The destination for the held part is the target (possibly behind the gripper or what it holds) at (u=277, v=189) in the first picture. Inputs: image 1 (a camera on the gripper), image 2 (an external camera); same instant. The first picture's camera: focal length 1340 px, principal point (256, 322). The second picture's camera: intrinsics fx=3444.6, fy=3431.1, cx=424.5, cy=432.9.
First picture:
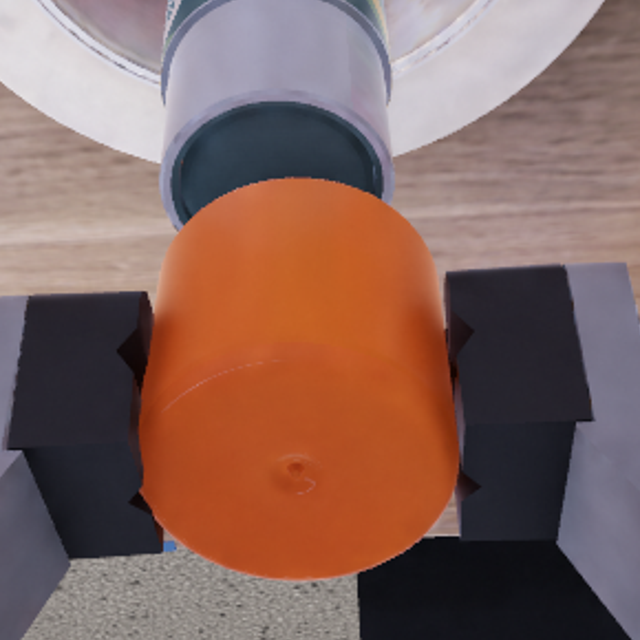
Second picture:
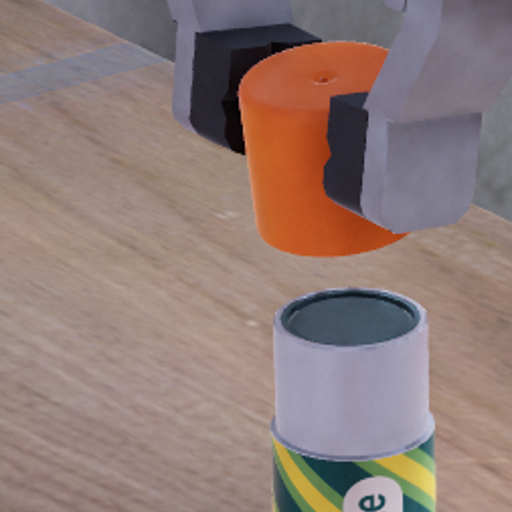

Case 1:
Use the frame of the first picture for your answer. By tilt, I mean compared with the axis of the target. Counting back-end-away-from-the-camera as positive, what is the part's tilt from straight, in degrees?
-7.3 degrees

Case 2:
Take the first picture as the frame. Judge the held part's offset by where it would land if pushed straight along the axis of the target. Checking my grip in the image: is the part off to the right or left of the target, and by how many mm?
Right, 2 mm

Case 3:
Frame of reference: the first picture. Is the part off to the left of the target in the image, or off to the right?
It's off to the right.

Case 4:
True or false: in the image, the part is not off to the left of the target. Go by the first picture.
True
